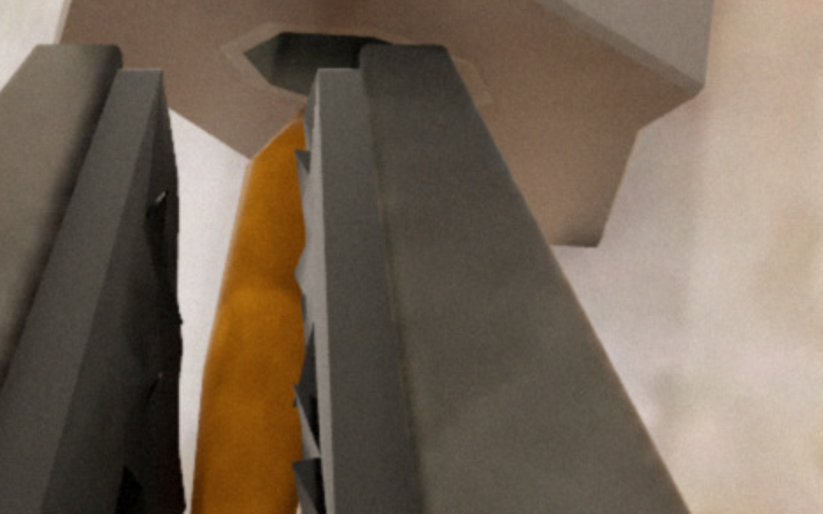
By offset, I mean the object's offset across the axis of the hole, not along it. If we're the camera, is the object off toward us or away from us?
away from us
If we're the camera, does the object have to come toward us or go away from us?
toward us
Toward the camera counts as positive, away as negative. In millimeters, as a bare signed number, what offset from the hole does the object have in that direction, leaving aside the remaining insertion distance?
-3.6
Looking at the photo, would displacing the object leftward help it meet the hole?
No
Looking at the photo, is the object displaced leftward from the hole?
Yes
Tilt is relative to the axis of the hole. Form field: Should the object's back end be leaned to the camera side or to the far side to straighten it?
The back end should be leaned 9.9° to the far side.
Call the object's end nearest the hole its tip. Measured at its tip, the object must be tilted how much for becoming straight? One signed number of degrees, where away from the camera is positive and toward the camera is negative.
-9.9°
